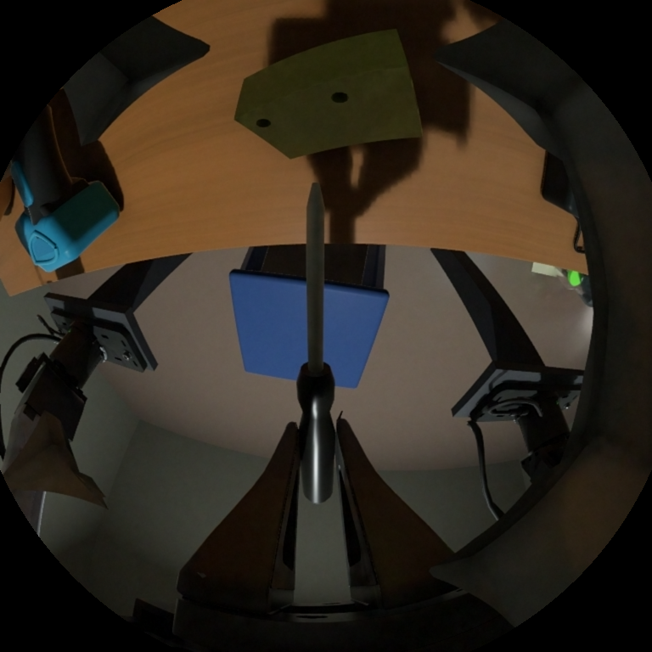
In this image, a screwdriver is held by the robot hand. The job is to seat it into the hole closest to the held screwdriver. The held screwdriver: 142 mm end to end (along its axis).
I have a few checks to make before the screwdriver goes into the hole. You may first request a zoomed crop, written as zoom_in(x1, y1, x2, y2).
zoom_in(170, 40, 440, 310)
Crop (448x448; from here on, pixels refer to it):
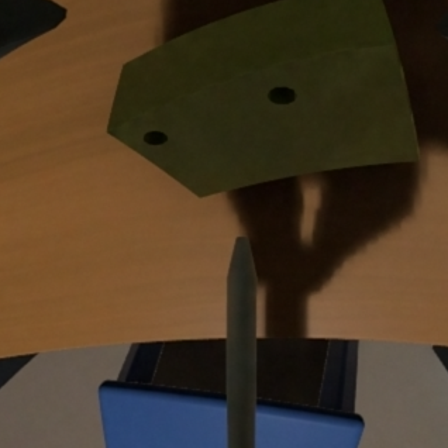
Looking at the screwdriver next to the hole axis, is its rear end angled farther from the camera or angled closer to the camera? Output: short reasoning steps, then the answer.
If it were straight, the screwdriver would be seen about 64° from end-on
It's seen about 80° from end-on
Its rear end leans 80 - 64 = 16° farther from the camera, so its leading end points closer to the camera
Answer: Farther
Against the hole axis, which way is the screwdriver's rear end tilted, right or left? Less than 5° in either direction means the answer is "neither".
neither
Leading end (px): [242, 237]
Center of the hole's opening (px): [282, 95]
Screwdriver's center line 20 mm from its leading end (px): [241, 357]
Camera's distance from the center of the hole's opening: 8.9 cm
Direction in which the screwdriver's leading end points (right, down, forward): [0.01, -0.92, -0.39]
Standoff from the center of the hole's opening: 33.5 mm
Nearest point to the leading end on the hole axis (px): [284, 237]
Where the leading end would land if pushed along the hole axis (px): [246, 96]
